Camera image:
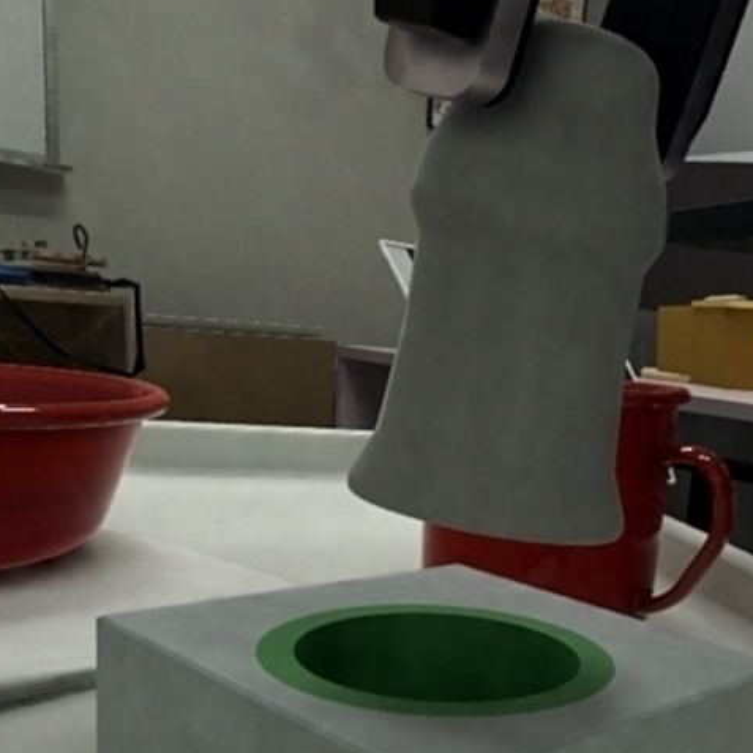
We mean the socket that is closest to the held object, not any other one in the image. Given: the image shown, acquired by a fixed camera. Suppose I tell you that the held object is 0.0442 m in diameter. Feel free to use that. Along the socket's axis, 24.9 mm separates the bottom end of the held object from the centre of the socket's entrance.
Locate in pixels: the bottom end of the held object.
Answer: [485, 510]

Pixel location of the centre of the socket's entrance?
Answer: [439, 651]

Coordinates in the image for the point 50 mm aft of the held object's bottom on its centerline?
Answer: [543, 189]

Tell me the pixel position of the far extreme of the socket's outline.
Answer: [444, 613]

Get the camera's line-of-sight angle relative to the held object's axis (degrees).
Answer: 81°

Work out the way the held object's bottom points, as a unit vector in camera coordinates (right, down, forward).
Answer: [-0.19, 0.96, 0.19]

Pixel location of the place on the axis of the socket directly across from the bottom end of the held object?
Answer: [449, 505]

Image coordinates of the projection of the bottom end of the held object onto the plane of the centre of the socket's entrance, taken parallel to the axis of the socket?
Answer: [474, 659]

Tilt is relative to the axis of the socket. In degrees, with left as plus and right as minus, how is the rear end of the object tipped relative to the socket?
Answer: -6°

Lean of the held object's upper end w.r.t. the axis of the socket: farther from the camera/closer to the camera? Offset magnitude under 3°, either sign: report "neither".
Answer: neither
